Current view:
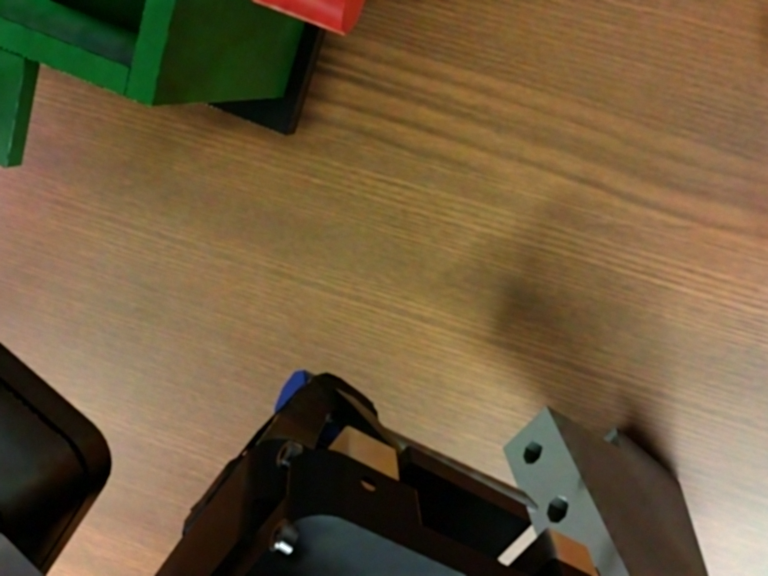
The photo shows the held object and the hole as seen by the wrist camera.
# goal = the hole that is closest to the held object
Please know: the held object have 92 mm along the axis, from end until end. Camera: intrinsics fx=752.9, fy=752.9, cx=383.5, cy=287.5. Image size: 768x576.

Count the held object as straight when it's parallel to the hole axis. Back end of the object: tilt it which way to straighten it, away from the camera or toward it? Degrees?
Toward the camera, 3°
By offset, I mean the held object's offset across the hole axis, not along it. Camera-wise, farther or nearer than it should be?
Nearer
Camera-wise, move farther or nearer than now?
Farther
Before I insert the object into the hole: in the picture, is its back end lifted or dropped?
Dropped
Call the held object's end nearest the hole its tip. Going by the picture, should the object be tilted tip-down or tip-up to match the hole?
tip-down
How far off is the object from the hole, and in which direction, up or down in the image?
2.9 mm down
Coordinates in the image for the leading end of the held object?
(536, 508)
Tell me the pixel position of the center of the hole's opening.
(557, 509)
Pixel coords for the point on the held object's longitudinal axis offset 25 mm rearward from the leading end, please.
(476, 481)
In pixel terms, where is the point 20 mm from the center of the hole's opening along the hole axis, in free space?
(515, 487)
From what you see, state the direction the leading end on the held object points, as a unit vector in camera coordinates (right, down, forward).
[0.81, 0.44, 0.38]
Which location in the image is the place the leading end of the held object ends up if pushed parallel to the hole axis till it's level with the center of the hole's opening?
(562, 522)
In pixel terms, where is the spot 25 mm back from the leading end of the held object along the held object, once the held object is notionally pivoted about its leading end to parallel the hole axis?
(479, 480)
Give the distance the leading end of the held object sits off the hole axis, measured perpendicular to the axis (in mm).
5.1
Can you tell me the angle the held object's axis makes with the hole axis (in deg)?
3
